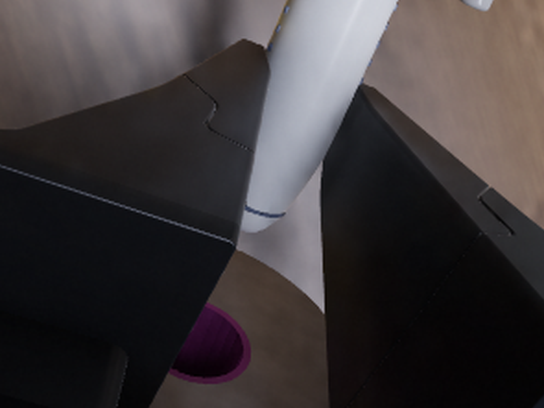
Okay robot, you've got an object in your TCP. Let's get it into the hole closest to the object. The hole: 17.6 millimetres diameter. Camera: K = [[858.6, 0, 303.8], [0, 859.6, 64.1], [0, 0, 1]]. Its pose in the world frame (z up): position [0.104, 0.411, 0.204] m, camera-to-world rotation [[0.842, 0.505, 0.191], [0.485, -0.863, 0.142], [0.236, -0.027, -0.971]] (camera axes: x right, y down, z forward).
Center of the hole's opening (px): (193, 337)
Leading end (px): (240, 229)
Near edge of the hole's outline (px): (179, 372)
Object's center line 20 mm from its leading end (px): (285, 123)
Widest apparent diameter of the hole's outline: 106 px
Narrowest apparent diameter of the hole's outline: 70 px
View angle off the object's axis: 64.4 deg
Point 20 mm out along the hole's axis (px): (233, 240)
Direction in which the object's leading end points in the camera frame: [-0.38, 0.89, 0.24]
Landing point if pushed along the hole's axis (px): (204, 316)
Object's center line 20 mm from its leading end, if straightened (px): (283, 127)
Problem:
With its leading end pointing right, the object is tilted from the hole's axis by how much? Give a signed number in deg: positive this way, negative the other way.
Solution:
-0.5
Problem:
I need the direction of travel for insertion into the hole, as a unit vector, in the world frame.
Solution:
[0.20, -0.88, -0.43]
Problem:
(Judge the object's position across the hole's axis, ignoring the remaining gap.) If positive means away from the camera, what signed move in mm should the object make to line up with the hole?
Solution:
-6.1 mm
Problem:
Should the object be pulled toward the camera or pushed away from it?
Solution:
pulled
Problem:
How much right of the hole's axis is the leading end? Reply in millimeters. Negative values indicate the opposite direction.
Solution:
0.4
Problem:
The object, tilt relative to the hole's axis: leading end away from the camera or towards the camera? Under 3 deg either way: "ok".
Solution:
Towards
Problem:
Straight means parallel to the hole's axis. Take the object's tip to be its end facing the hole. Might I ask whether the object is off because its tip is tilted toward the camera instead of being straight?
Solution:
Yes
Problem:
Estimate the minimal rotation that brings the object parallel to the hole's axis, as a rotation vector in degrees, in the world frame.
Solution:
[5, 0, 2]
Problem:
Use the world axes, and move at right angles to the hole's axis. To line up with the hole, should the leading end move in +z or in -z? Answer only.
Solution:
+z
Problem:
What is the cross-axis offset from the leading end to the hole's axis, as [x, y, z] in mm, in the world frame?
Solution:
[-1.2, -2.9, 5.2]
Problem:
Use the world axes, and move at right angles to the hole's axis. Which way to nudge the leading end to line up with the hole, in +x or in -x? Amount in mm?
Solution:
1.2 mm -x
